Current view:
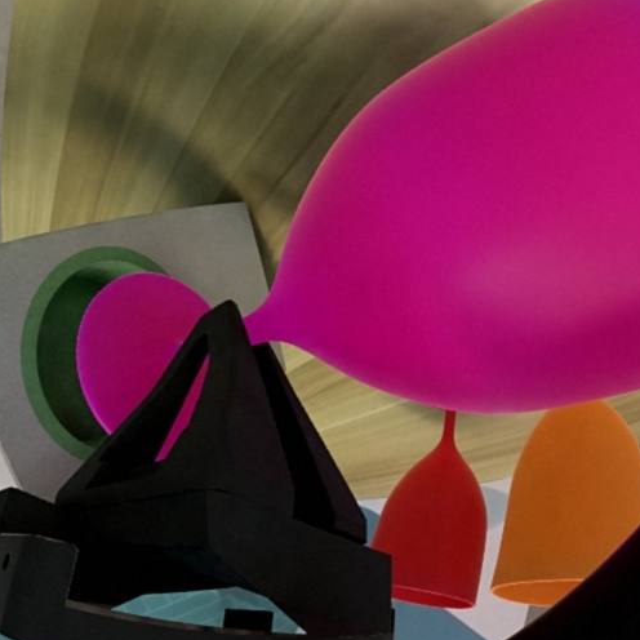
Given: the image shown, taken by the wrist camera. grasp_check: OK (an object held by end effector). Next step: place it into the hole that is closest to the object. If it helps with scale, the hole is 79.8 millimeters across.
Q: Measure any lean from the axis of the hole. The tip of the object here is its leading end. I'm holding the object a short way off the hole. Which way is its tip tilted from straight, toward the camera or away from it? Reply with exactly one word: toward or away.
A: away

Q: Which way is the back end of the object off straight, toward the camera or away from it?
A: Toward the camera, by 6°.

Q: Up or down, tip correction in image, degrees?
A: Up 13°

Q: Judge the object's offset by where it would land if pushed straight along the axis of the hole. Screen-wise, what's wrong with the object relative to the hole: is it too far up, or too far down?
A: It's too far down on the screen.

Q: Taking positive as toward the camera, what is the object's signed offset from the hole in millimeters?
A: -4.8 mm
